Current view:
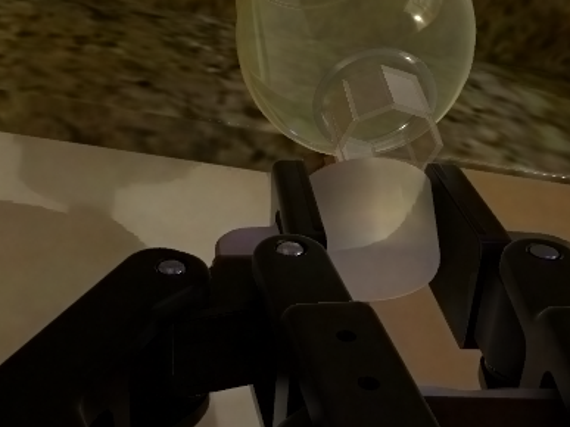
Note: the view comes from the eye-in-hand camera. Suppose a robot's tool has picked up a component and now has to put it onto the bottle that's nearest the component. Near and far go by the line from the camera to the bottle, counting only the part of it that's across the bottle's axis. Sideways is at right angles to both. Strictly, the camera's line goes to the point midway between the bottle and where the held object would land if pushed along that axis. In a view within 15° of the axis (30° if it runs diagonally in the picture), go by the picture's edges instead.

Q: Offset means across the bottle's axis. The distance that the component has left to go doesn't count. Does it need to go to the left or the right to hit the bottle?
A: right
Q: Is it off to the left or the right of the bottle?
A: left
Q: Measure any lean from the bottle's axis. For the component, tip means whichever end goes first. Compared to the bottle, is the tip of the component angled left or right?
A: Right.
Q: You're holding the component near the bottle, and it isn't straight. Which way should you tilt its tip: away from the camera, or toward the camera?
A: away
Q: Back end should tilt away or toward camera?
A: toward
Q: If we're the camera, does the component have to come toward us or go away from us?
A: toward us
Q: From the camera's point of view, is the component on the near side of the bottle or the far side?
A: The far side.
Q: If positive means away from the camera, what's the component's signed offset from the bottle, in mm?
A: +3.8 mm
